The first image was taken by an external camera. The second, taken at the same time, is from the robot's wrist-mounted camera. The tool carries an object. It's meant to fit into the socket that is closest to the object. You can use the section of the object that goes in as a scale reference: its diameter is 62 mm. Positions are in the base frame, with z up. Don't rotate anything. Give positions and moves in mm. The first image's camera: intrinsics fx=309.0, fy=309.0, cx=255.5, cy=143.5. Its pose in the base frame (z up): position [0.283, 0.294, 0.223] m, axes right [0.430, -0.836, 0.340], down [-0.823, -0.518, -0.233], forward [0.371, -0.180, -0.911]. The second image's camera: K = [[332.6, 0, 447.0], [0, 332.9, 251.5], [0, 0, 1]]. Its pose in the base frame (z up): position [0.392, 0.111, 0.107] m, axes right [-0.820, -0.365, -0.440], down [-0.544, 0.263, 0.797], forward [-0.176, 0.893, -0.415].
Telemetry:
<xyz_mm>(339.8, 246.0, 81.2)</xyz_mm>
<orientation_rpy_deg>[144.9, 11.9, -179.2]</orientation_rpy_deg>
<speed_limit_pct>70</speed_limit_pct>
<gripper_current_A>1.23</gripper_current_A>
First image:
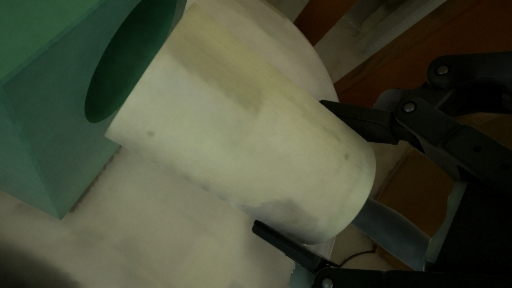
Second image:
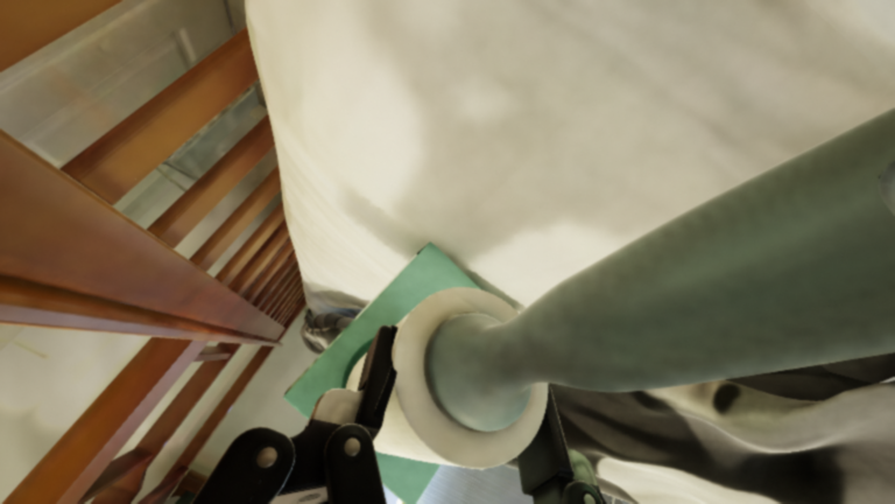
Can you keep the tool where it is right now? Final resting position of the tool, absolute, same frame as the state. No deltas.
(339.8, 246.0, 81.2)
